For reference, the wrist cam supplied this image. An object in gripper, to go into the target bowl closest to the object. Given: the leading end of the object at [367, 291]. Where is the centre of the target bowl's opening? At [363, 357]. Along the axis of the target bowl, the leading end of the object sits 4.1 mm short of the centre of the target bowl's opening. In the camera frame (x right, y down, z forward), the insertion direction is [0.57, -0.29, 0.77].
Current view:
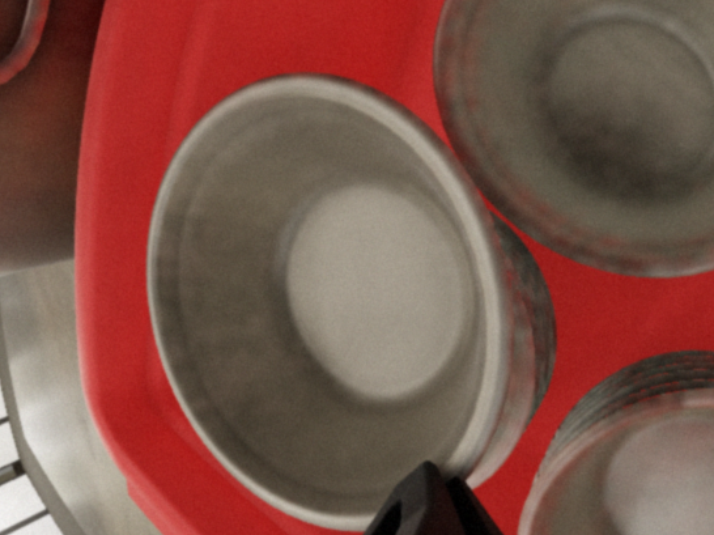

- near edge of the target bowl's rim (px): [507, 305]
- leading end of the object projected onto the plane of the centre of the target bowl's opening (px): [372, 289]
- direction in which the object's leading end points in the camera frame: [0.57, -0.28, 0.78]
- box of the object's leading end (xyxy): [285, 180, 470, 395]
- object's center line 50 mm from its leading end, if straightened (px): [279, 319]
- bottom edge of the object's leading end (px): [408, 393]
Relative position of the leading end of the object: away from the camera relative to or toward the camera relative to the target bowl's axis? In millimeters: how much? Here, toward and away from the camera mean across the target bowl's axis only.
toward, 17.9 mm
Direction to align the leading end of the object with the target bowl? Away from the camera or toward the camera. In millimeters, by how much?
away, 17.9 mm
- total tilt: 0.7°
